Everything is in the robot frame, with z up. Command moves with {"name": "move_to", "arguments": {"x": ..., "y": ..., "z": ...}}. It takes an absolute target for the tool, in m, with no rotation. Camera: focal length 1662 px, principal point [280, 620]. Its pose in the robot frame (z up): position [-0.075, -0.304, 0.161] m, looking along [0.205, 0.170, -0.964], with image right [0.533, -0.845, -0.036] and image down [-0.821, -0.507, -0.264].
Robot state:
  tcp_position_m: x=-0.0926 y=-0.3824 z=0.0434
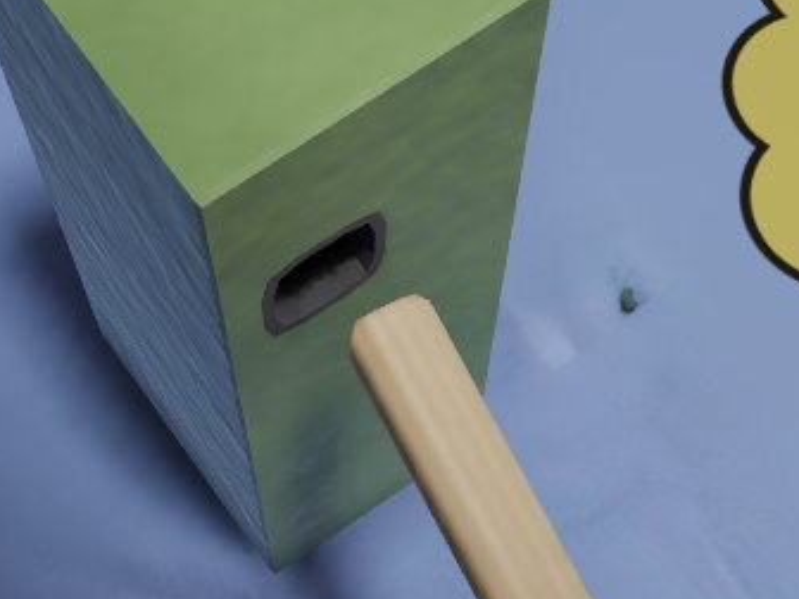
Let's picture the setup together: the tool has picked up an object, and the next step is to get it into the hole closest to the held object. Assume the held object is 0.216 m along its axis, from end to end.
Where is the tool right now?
x=-0.0926 y=-0.3824 z=0.0434
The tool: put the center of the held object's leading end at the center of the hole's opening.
{"name": "move_to", "arguments": {"x": -0.0904, "y": -0.3762, "z": 0.0400}}
